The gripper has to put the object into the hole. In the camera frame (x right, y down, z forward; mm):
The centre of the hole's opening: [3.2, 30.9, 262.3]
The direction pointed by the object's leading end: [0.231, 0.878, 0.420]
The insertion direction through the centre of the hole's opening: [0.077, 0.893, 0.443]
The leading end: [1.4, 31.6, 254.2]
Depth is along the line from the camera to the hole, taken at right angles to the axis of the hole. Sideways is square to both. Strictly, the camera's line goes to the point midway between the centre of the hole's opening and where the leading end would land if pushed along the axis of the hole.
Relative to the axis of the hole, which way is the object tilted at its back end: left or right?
Left
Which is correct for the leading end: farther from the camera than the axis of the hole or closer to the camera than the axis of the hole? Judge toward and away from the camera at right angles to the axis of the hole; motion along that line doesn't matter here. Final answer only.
Closer
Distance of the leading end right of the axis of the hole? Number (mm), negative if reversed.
-1.9
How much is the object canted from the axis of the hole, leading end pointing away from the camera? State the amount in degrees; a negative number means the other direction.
-1
